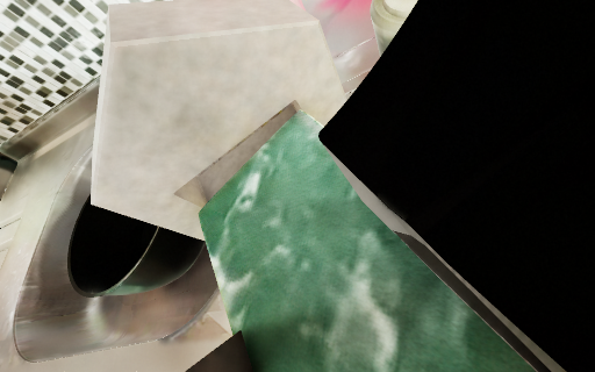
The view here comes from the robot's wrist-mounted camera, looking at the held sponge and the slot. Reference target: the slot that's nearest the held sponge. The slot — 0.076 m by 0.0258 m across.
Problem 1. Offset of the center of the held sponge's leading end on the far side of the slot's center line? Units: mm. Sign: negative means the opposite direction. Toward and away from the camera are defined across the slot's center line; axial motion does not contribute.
5.8

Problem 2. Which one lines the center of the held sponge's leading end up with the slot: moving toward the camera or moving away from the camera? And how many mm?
5.8 mm toward

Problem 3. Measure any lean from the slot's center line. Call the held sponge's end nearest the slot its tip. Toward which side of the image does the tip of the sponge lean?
Left

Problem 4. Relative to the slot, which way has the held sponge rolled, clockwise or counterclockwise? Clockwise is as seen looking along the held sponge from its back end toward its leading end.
Counterclockwise

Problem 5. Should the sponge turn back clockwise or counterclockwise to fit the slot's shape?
clockwise

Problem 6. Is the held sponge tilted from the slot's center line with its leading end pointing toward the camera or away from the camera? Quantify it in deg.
7 degrees away

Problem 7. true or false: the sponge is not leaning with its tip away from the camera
false

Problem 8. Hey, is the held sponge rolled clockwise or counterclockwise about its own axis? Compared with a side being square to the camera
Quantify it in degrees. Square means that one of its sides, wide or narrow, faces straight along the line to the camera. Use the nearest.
17 degrees counterclockwise

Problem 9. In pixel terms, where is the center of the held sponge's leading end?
(261, 171)

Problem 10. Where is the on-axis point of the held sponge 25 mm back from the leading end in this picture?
(280, 202)

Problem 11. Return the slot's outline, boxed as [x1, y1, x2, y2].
[172, 98, 314, 210]

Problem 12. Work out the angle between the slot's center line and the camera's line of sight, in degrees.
45

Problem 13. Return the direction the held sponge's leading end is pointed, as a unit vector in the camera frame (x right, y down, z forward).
[-0.46, -0.60, 0.66]

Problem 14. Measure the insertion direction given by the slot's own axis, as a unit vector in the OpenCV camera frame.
[-0.44, -0.70, 0.56]

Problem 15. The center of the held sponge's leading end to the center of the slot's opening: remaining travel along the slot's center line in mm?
6.0 mm

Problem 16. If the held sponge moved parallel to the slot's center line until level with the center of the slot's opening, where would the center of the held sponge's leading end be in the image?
(257, 164)
